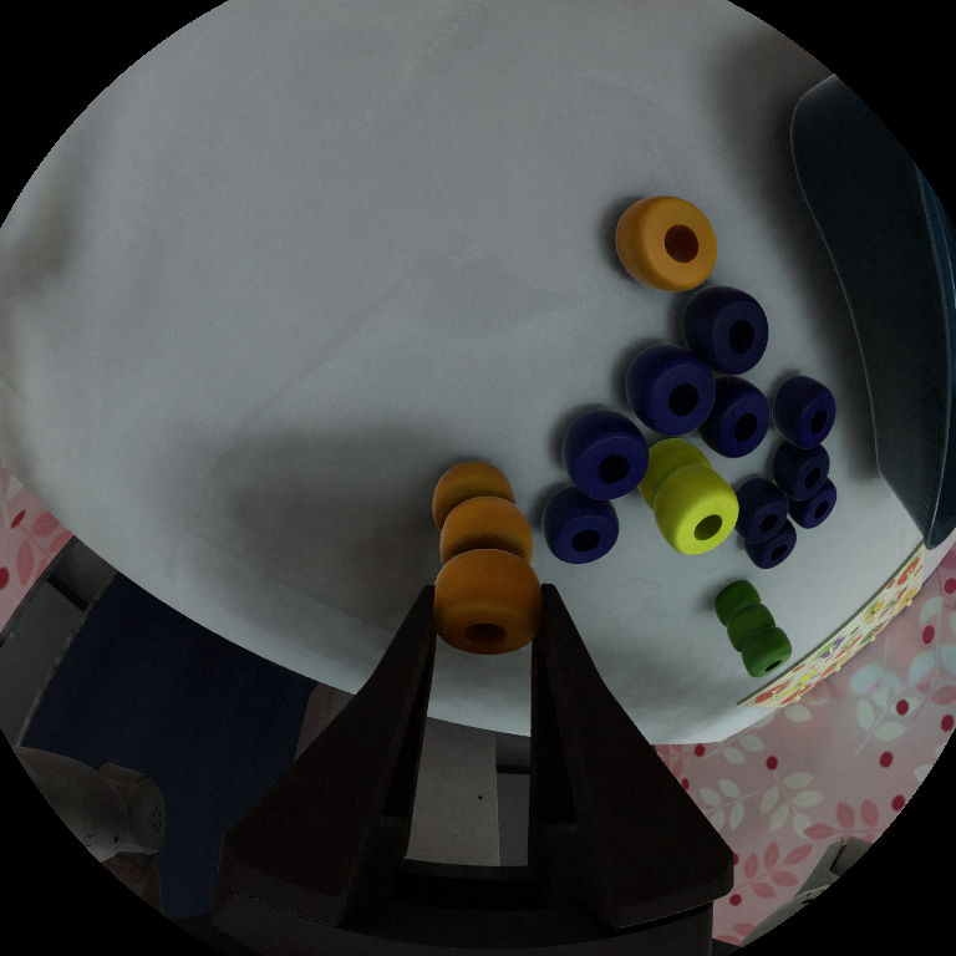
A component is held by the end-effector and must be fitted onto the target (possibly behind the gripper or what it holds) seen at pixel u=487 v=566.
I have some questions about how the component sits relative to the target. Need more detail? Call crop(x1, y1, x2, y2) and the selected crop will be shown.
crop(370, 450, 580, 660)
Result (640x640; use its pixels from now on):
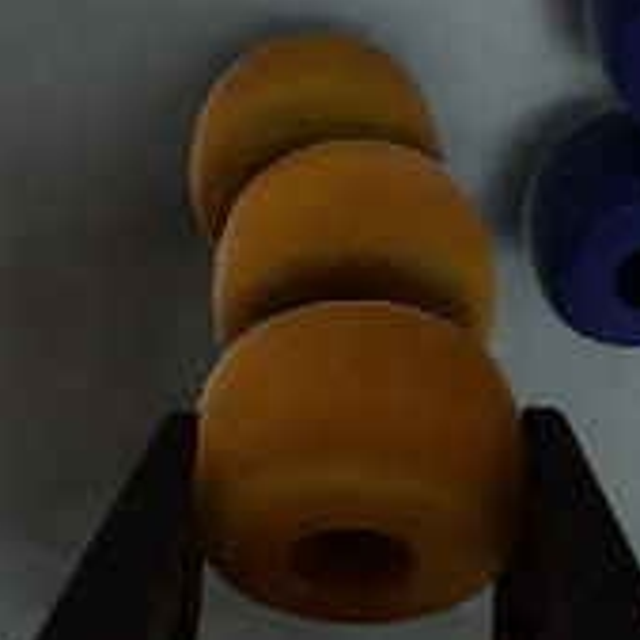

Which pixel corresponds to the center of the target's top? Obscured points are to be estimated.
[358, 353]

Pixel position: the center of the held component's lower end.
[361, 386]

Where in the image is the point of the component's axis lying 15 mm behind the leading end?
[354, 527]

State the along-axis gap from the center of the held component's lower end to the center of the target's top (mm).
6.3 mm

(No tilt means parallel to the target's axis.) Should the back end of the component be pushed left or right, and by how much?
Right, 4°

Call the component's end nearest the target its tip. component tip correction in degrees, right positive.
-4

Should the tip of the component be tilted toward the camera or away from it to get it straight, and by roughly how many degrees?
Away from the camera, 3°

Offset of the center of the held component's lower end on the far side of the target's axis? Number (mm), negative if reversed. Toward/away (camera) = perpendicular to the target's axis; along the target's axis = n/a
-2.2

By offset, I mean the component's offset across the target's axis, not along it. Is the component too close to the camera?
Yes.
